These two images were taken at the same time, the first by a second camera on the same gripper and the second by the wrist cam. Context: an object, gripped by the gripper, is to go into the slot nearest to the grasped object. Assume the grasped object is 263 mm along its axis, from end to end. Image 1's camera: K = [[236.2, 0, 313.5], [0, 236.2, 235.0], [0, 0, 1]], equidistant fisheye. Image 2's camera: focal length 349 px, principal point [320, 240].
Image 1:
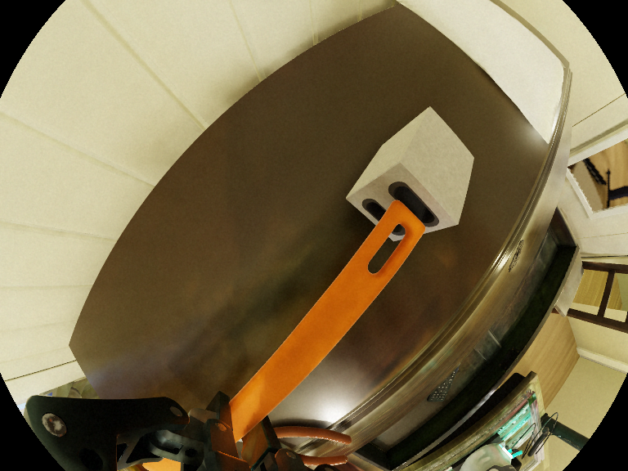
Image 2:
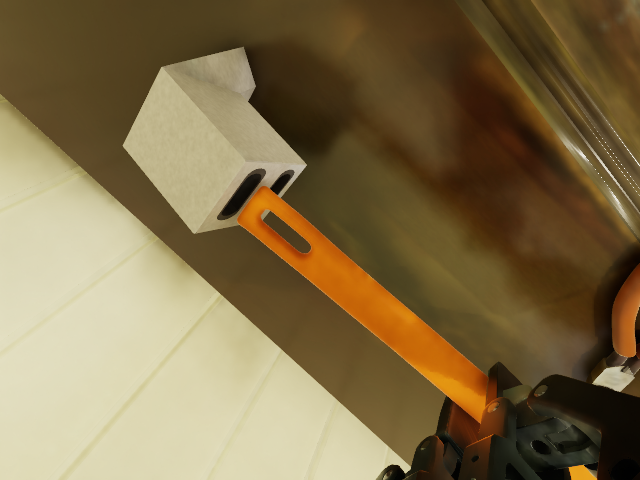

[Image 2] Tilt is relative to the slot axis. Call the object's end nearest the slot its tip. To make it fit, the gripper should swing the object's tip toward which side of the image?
Right
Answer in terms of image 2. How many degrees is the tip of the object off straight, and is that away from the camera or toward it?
15°, toward the camera
